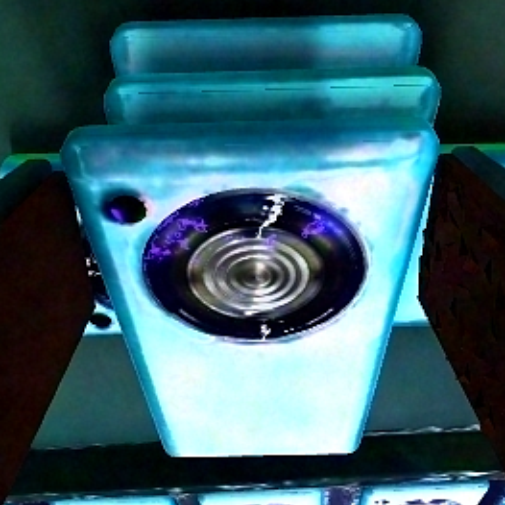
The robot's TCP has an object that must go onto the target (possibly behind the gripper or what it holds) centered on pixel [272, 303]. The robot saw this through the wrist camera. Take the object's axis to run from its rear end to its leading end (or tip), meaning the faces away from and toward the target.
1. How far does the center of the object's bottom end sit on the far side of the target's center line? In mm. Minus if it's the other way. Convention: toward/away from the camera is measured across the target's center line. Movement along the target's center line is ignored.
-0.2

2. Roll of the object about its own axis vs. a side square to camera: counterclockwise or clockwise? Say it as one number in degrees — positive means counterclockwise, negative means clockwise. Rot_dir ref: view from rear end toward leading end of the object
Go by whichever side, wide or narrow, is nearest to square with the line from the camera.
1

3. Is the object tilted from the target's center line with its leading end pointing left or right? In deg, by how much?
1° right

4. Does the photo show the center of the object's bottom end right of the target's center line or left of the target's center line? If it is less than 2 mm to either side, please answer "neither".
left

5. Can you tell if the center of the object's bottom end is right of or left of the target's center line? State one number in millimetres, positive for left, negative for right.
3.6

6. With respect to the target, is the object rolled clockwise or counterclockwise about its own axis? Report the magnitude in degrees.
0°
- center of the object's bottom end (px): (257, 329)
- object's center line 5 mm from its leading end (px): (257, 348)
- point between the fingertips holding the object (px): (252, 235)
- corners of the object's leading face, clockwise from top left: (60, 122), (438, 111), (356, 434), (167, 438)
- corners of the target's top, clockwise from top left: (103, 101), (442, 90), (360, 408), (182, 414)
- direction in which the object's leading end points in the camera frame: [-0.01, -0.75, 0.66]
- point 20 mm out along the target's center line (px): (276, 379)

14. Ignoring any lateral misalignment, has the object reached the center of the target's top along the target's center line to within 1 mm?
no
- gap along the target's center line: 7.5 mm
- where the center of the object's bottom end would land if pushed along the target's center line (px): (256, 303)
